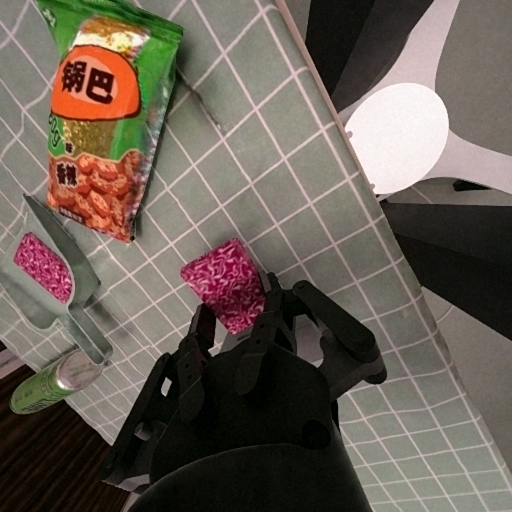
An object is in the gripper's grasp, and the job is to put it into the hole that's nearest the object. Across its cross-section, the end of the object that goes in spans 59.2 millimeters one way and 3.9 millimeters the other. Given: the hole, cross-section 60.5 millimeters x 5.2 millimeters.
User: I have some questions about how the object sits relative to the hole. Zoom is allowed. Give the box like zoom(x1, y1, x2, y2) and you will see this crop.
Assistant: zoom(170, 210, 320, 360)
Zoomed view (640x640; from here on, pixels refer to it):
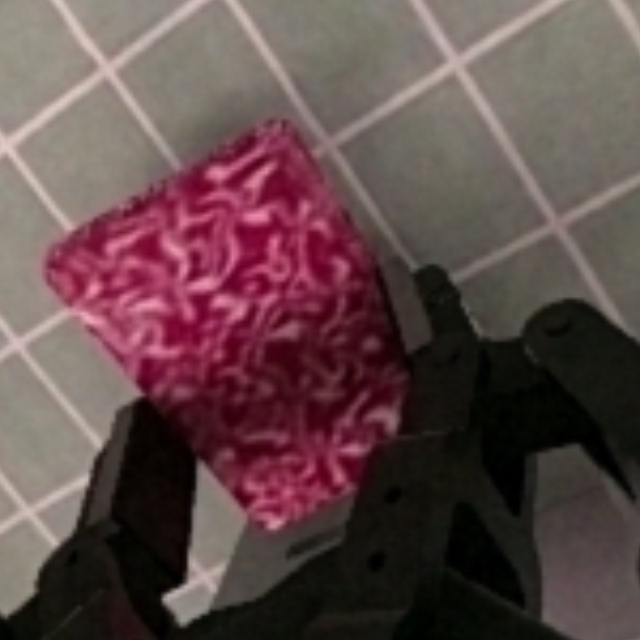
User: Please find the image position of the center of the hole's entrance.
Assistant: (388, 510)
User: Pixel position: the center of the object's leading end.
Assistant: (366, 476)
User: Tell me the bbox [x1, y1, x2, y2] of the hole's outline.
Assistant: [284, 455, 500, 561]
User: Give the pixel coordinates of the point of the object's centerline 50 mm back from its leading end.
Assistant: (258, 327)
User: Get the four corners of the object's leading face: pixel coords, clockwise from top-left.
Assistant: (271, 521), (464, 418), (468, 428), (271, 533)
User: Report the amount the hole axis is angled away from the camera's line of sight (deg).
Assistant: 61°
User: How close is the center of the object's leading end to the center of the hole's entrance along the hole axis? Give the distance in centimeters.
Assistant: 0.73 cm
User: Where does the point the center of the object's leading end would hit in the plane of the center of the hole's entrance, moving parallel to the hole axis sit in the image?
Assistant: (382, 499)
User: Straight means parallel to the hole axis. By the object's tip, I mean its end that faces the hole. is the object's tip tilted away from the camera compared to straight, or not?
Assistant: yes
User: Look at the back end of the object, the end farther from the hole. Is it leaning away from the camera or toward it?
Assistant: Toward it
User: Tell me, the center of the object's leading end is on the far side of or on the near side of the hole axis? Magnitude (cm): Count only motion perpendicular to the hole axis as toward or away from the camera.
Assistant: Far side, 0.58 cm
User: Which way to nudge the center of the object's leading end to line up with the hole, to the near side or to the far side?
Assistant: Near side
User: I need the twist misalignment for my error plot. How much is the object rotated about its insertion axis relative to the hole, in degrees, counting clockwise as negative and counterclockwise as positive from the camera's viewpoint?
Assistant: 12°
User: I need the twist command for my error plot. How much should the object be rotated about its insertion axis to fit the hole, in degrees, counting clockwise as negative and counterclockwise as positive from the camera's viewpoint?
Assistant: -12°
